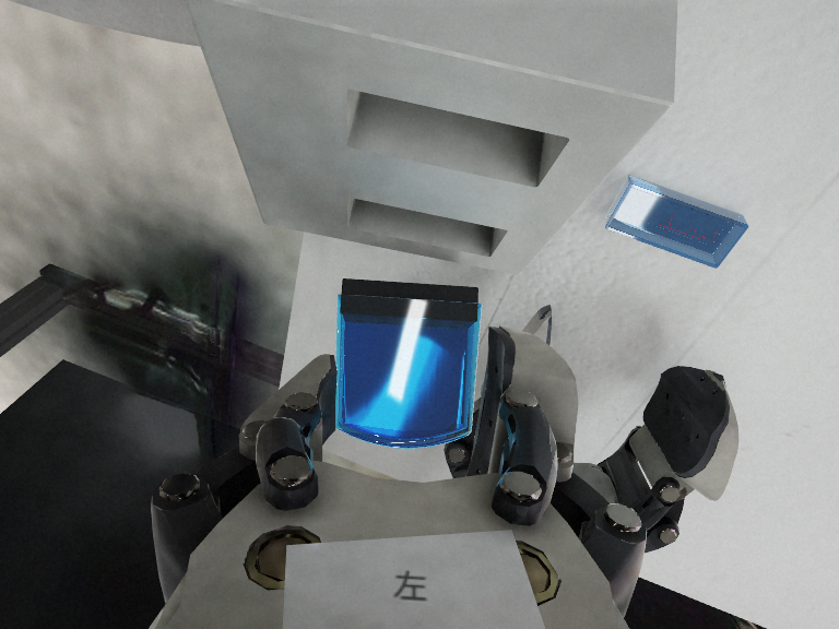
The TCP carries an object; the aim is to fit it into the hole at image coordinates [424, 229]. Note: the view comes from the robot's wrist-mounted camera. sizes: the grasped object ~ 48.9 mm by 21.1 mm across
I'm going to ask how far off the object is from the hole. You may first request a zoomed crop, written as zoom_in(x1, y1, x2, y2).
zoom_in(250, 100, 700, 550)
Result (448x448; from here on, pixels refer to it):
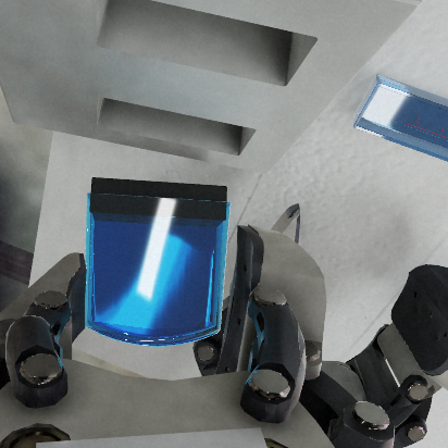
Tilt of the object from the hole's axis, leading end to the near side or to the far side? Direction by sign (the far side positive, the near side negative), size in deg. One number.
-5
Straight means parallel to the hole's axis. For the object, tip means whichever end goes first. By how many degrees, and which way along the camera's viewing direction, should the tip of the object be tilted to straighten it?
5° away from the camera
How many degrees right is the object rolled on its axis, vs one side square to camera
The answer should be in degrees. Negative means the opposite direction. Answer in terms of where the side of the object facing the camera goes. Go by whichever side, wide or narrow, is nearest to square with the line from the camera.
3
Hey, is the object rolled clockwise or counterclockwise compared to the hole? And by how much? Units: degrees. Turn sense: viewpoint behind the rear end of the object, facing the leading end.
2 deg counterclockwise
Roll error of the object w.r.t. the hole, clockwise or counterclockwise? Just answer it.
counterclockwise
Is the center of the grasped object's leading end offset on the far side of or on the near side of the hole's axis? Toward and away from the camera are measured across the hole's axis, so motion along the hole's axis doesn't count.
far side
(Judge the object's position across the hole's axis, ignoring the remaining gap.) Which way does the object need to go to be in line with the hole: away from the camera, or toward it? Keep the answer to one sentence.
It needs to go toward the camera.
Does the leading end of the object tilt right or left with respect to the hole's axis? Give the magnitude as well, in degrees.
7 deg left
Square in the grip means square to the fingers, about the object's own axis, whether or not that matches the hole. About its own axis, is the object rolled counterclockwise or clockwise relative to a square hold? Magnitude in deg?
2 deg clockwise
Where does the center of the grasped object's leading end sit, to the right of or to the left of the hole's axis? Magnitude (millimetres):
1 mm left
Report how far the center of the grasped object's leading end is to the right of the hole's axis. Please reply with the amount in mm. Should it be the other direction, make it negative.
-1
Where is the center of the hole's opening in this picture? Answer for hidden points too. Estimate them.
x=173, y=128
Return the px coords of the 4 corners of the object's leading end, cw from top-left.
x=91, y=175, x=227, y=184, x=218, y=195, x=94, y=187
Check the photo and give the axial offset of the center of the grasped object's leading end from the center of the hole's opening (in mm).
13
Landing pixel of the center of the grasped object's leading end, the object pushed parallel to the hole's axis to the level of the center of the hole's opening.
x=164, y=152
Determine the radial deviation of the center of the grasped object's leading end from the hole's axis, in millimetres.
21
